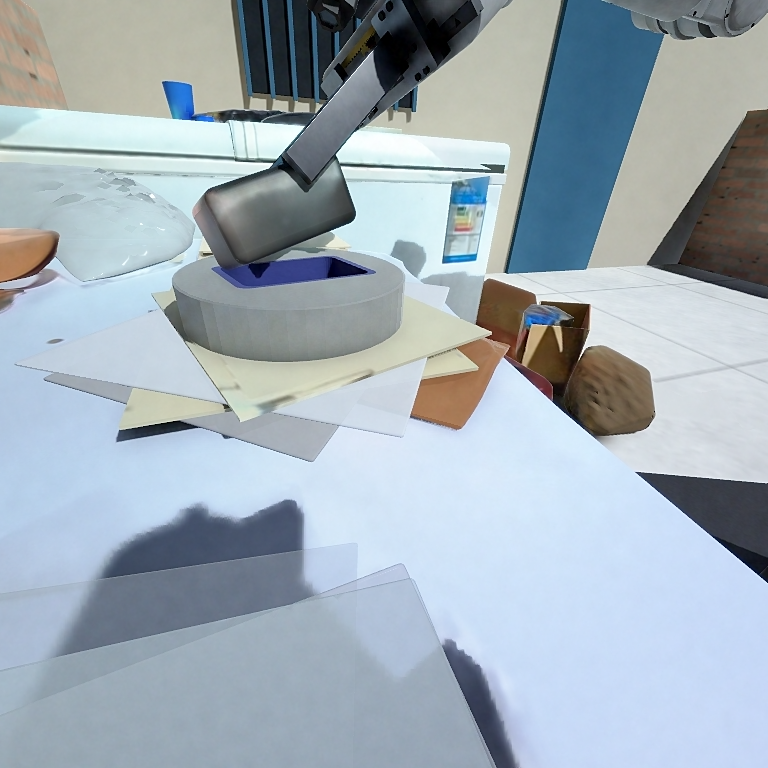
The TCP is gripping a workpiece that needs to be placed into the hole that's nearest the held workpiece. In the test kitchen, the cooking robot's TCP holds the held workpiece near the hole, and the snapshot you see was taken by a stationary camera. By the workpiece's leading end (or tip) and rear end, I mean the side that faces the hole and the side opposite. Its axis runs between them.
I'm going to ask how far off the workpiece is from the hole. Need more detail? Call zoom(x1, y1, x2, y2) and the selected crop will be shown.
zoom(100, 90, 380, 370)
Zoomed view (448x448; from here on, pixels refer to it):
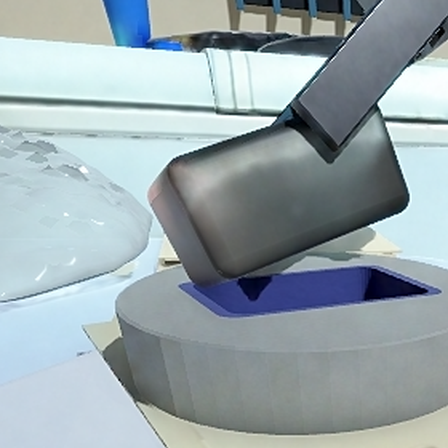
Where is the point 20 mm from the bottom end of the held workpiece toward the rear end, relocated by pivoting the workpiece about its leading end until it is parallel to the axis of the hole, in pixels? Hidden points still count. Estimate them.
(299, 195)
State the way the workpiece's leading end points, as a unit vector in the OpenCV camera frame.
[0.33, 0.84, 0.43]
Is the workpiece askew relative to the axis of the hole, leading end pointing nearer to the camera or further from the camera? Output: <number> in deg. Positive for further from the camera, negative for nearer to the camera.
-10.0
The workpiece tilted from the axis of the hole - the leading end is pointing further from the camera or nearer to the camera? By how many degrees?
10.0 degrees nearer
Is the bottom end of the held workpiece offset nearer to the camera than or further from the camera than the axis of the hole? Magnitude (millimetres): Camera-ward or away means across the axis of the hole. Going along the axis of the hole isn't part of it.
Hard to tell from this view: probably between 7 mm nearer and 5 mm further. A closer look or another angle would help.
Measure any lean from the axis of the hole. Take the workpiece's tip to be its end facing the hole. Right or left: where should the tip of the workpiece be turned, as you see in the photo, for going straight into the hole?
left
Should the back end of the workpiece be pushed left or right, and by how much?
Right, 20.3°
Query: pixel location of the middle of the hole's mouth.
(312, 288)
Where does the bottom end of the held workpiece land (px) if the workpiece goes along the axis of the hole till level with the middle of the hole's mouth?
(308, 290)
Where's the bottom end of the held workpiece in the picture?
(304, 250)
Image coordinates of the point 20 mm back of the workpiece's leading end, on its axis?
(281, 198)
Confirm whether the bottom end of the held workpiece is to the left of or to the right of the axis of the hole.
left
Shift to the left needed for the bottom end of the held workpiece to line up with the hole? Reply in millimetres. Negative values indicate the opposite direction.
-2
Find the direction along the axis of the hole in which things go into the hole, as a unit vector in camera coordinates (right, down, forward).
[-0.05, 0.85, 0.53]
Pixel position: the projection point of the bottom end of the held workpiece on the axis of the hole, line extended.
(309, 249)
